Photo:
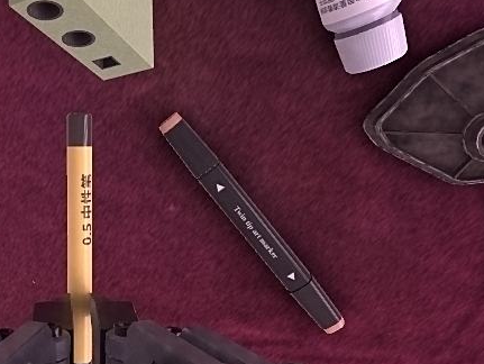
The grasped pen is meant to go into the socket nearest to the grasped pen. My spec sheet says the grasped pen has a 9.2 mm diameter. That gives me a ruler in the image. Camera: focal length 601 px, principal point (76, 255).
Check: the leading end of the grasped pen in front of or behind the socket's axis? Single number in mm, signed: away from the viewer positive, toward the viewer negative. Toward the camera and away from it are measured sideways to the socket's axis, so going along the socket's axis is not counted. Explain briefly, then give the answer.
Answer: Leading end at (79, 113), socket at (78, 39)
Gap along the axis ≈ 31.9 mm
Pushed straight in, it lands at (79, 31)
Its miss has a component of 7.6 px toward the viewer
Scale that way ≈ 1.34 px/mm
Offset = 7.6 / 1.34 = 5.7 mm
=> -5.7
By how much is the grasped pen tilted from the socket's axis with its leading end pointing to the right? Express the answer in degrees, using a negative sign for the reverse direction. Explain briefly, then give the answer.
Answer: Leading end at (79, 113)
50 mm back along its center line: (79, 248)
If it were straight, that would be at (80, 248)
The difference has a component of 0.5 px to the left
At about 2.73 px/mm, that's 0.5 / 2.73 = 0.2 mm
Its back end leans asin(0.2 / 50) = 0° that way
=> 0
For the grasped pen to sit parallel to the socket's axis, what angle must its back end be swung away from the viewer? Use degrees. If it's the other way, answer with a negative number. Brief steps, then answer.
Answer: If it were straight, the grasped pen would be seen about 68° from end-on
It's seen about 87° from end-on
Its back end leans 87 - 68 = 19° away from the viewer, so its leading end points toward the viewer
=> -19
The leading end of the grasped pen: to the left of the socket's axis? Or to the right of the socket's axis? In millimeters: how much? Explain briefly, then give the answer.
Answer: Leading end at (79, 113), socket at (78, 39)
Gap along the axis ≈ 31.9 mm
Pushed straight in, it lands at (79, 31)
Its miss has a component of 0.6 px to the right
Scale that way ≈ 2.65 px/mm
Offset = 0.6 / 2.65 = 0.2 mm
=> right, 0.2 mm
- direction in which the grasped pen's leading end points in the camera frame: [0.00, -0.99, -0.17]
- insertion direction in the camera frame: [0.00, -0.99, 0.14]
